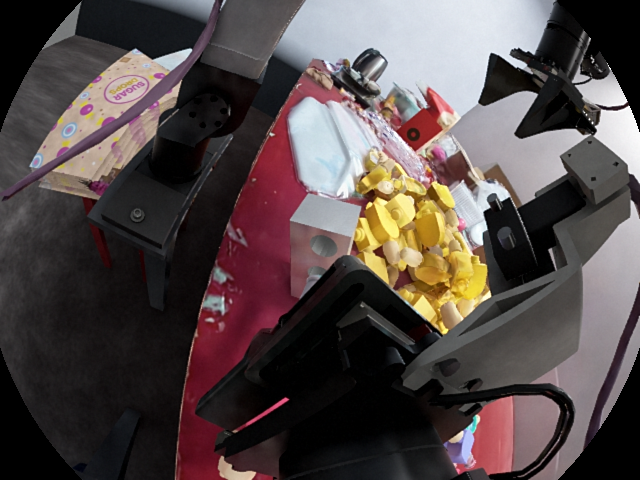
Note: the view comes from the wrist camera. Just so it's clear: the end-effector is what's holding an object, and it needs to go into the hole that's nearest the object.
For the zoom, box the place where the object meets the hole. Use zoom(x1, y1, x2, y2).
zoom(280, 230, 380, 330)
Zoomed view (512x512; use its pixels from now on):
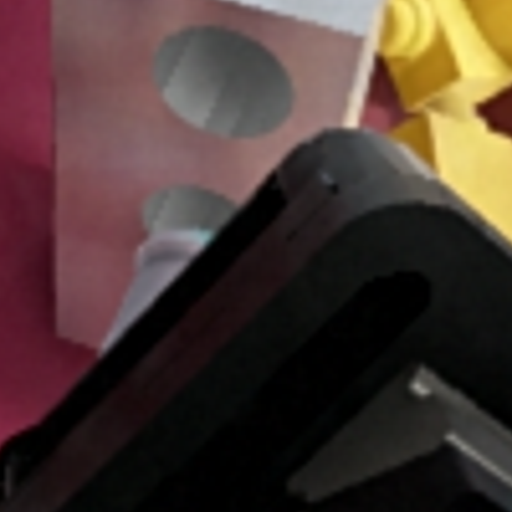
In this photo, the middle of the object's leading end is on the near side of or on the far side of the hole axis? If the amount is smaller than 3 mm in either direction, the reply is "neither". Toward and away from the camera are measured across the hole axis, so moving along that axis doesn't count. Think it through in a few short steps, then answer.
Leading end at (204, 270), hole at (202, 230)
Gap along the axis ≈ 12.6 mm
Pushed straight in, it lands at (225, 217)
Its miss has a component of 21.0 px to the near side
Scale that way ≈ 3.34 px/mm
Offset = 21.0 / 3.34 = 6.3 mm
So: Near side
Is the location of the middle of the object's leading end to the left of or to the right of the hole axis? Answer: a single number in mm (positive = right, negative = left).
2.9
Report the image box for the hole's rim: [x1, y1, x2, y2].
[141, 185, 266, 272]
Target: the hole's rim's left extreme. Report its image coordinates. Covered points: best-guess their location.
(142, 205)
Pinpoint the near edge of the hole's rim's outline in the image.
(218, 192)
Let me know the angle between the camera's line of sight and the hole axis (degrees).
53 deg
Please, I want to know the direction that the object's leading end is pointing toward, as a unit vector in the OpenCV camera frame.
[0.31, -0.63, 0.71]
